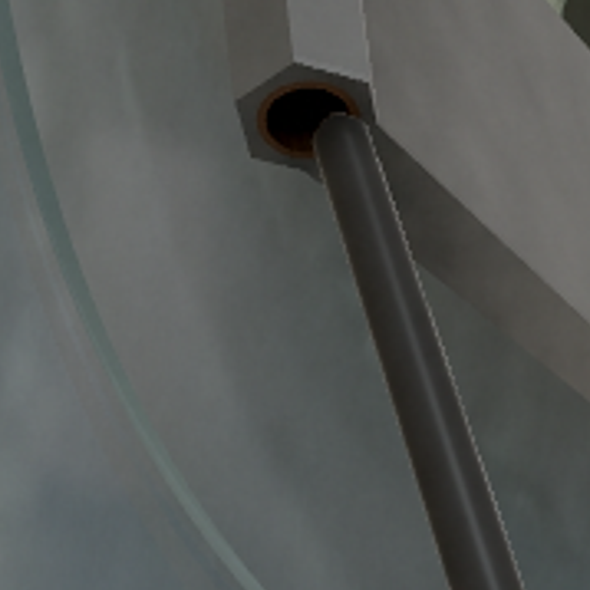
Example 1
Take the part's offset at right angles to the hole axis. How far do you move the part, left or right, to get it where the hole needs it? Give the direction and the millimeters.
2.1 mm left
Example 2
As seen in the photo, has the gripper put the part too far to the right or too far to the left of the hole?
It has put it too far to the right.
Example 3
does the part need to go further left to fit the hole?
yes
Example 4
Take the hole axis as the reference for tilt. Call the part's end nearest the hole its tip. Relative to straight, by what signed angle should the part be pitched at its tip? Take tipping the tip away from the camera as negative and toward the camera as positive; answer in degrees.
+1.9°
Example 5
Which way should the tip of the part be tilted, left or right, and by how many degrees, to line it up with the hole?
Right, 8.6 degrees
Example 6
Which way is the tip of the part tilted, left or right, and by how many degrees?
Left, 8.6 degrees
